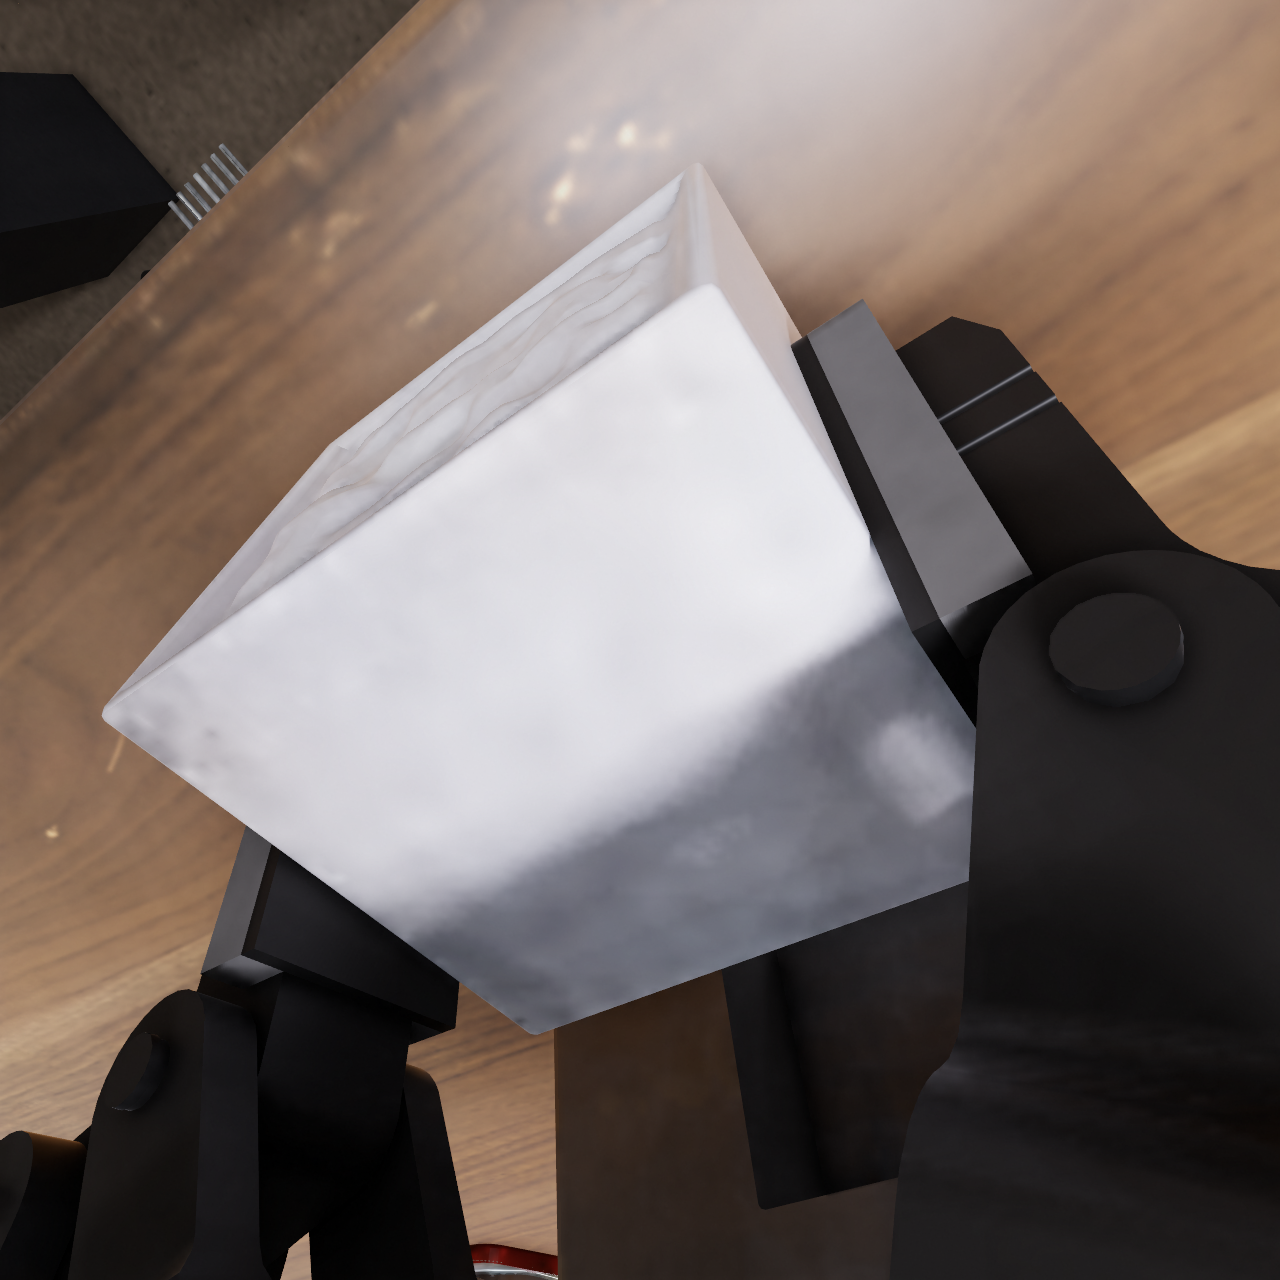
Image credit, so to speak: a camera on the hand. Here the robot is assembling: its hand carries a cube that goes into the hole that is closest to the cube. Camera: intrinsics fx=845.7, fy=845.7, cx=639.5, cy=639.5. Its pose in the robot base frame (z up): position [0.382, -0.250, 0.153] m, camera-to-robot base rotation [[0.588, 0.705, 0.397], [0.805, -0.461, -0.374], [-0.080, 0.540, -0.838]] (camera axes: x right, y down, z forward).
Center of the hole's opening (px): (905,927)
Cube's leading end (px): (748,762)
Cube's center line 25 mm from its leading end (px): (620,613)
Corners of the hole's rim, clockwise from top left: (699,832), (1032,681), (1256,1089), (759,1211)
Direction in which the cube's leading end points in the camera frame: [0.58, 0.67, 0.47]
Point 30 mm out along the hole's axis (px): (794,838)
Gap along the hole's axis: 32 mm
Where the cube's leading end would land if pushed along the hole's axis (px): (865,863)

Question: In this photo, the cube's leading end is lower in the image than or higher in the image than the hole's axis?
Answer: Higher

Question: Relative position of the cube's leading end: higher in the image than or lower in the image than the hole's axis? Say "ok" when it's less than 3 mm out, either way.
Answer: Higher

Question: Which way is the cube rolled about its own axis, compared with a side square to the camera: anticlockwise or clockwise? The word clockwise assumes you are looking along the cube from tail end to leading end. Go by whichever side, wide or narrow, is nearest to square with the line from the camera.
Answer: Clockwise

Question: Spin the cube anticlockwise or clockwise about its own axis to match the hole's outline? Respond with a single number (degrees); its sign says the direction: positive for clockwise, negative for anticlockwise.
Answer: 0

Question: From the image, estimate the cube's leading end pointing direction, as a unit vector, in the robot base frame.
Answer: [1.00, -0.02, -0.07]

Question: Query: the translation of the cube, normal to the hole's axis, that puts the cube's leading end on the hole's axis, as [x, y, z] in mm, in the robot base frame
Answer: [2.8, 2.6, 9.7]

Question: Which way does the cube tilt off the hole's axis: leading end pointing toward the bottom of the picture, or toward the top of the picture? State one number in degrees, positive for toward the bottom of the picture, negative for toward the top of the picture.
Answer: 12
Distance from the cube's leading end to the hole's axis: 10 mm
